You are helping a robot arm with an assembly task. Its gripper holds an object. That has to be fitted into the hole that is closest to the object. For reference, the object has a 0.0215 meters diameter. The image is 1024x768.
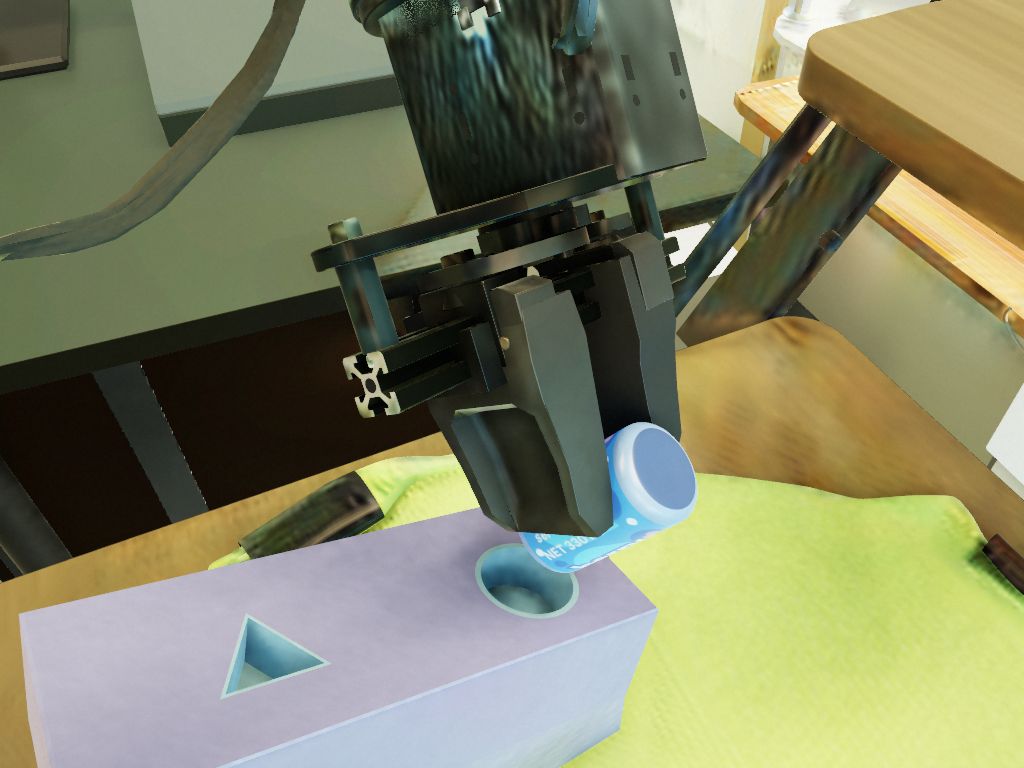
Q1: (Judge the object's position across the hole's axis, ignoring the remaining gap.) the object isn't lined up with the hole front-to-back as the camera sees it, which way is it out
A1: forward, toward the camera
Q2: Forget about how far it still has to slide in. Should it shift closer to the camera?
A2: No
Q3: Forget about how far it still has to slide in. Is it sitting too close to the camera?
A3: Yes
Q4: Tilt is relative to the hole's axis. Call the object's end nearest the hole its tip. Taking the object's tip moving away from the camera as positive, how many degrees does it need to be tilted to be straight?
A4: -19°
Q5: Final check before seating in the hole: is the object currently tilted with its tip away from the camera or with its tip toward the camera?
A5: It is tilted with its tip 19° away from the camera.
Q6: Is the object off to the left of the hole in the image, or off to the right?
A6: It's off to the right.
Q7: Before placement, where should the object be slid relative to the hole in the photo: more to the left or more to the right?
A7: It should be slid more to the left.
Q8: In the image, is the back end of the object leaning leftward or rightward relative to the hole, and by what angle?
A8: Rightward, 29°
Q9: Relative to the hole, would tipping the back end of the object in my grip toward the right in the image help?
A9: No
